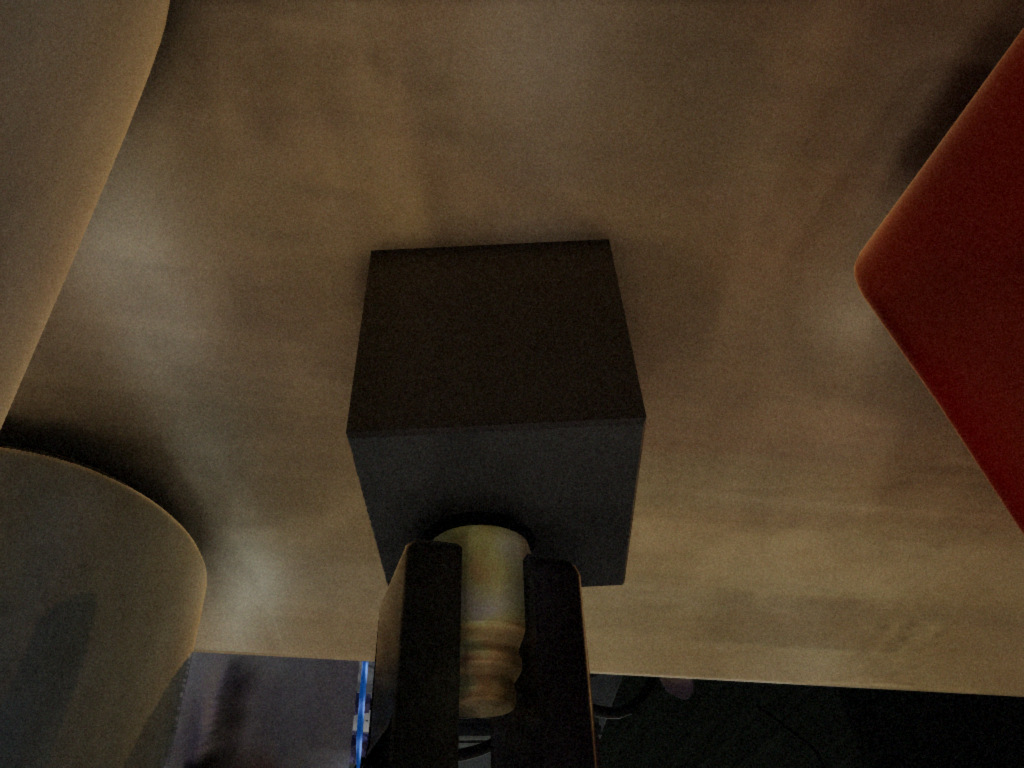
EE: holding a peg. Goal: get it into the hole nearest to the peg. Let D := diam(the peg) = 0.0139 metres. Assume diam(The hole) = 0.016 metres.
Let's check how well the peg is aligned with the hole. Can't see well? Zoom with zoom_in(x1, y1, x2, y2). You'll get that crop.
zoom_in(220, 358, 630, 768)
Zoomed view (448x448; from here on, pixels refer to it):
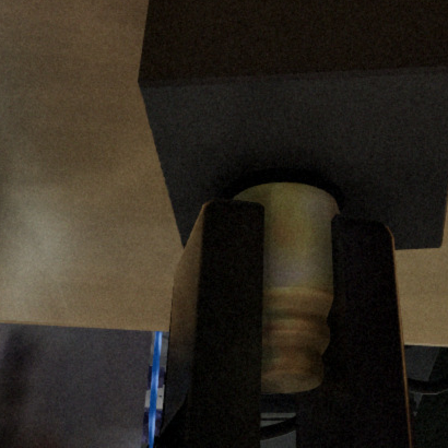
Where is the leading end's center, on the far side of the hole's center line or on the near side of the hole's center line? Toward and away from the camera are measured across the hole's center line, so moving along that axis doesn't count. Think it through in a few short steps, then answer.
Leading end at (283,205), hole at (281,204)
Gap along the axis ≈ 3.1 mm
Pushed straight in, it lands at (283,183)
Its miss has a component of 20.8 px to the near side
Scale that way ≈ 4.51 px/mm
Offset = 20.8 / 4.51 = 4.6 mm
So: Near side
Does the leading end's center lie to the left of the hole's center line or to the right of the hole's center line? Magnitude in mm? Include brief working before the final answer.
Leading end at (283,205), hole at (281,204)
Gap along the axis ≈ 3.1 mm
Pushed straight in, it lands at (283,183)
Its miss has a component of 1.9 px right
Scale that way ≈ 7.97 px/mm
Offset = 1.9 / 7.97 = 0.2 mm
So: Right, 0.2 mm
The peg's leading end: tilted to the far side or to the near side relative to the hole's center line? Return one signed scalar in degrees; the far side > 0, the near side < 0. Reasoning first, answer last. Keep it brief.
If it were straight, the peg would be seen about 57° from end-on
It's seen about 65° from end-on
Its back end leans 65 - 57 = 8° to the far side, so its leading end points to the near side
So: -8
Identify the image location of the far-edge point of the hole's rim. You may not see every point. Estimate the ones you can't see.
(282,238)
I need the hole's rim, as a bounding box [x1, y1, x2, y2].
[218, 167, 344, 238]
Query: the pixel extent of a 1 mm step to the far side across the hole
4.4
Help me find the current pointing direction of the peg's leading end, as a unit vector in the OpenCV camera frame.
[-0.02, -0.80, 0.60]
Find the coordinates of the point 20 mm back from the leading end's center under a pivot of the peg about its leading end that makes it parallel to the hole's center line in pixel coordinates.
(285,367)
